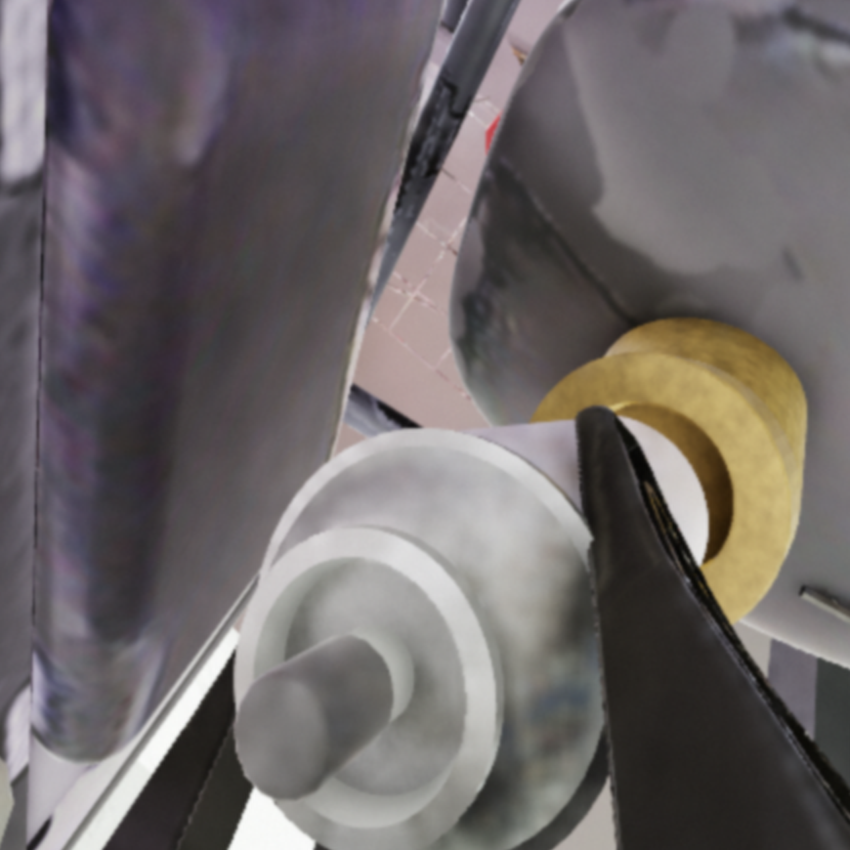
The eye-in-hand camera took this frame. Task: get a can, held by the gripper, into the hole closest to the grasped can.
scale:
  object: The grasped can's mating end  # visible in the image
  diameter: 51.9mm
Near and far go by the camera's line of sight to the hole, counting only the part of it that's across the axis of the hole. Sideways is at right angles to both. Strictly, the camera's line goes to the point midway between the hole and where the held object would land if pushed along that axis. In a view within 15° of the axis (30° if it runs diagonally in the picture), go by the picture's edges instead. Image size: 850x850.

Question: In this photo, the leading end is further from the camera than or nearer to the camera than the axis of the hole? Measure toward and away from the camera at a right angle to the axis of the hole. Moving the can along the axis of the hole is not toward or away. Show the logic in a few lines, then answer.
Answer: Leading end at (609, 512), hole at (642, 491)
Gap along the axis ≈ 24.3 mm
Pushed straight in, it lands at (633, 501)
Its miss has a component of 12.4 px further from the camera
Scale that way ≈ 3.19 px/mm
Offset = 12.4 / 3.19 = 3.9 mm
So: Further
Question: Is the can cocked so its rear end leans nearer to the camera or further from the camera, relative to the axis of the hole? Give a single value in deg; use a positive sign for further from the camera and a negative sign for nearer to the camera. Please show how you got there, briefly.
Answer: Leading end at (609, 512)
50 mm back along its center line: (562, 545)
If it were straight, that would be at (540, 546)
The difference has a component of 19.9 px nearer to the camera
At about 4.31 px/mm, that's 19.9 / 4.31 = 4.6 mm
Its rear end leans asin(4.6 / 50) = 5° that way, so its leading end points further from the camera
So: -5
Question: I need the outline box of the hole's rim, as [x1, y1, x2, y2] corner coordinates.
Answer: [559, 401, 733, 586]
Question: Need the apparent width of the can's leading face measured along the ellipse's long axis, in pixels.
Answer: 206 px
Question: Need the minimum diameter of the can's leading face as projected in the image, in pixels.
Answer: 184 px
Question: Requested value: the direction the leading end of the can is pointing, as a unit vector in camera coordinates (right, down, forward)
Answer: [0.36, 0.20, 0.91]
